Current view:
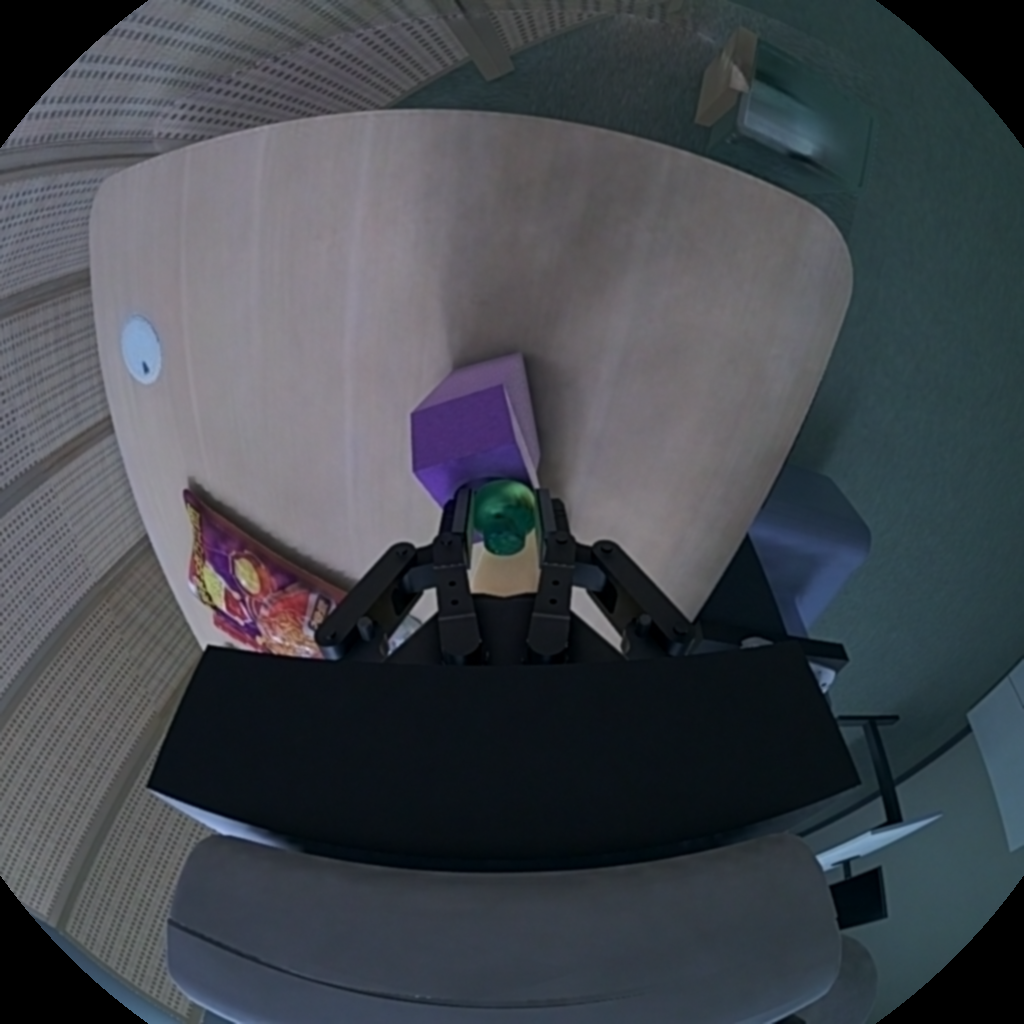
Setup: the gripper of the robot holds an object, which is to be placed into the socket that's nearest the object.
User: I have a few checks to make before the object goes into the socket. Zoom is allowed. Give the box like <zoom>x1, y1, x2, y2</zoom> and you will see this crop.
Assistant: <zoom>380, 410, 580, 610</zoom>
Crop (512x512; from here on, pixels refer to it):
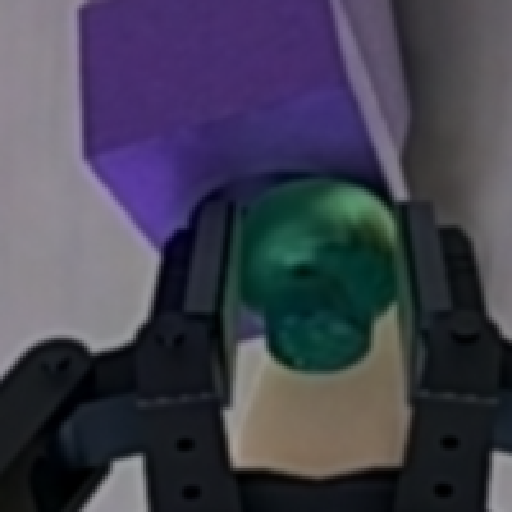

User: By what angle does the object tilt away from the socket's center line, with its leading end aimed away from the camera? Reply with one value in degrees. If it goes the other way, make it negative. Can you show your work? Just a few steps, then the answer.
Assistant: If it were straight, the object would be seen about 58° from end-on
It's seen about 48° from end-on
Its tail end leans 58 - 48 = 10° toward the camera, so its leading end points away from the camera
Final answer: 10

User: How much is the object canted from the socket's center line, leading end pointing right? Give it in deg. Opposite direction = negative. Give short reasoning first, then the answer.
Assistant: Leading end at (317, 231)
20 mm back along its center line: (318, 309)
If it were straight, that would be at (333, 317)
The difference has a component of 13.3 px left
At about 5.17 px/mm, that's 13.3 / 5.17 = 2.6 mm
Its tail end leans asin(2.6 / 20) = 7° that way, so its leading end points right
Final answer: 7

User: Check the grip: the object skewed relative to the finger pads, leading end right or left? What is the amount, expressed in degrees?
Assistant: 1° left

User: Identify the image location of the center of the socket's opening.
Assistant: (270, 219)

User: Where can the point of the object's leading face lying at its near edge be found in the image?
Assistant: (311, 177)

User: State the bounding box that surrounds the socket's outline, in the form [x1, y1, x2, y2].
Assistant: [187, 170, 352, 263]

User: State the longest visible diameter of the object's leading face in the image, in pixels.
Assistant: 155

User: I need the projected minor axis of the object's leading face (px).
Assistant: 104

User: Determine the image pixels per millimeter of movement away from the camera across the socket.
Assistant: 2.6

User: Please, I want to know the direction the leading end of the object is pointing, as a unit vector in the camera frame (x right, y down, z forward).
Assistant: [-0.03, -0.76, 0.65]

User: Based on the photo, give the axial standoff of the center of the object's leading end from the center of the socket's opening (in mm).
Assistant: 4.4

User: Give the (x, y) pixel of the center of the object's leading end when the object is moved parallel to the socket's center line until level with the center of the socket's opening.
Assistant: (313, 213)
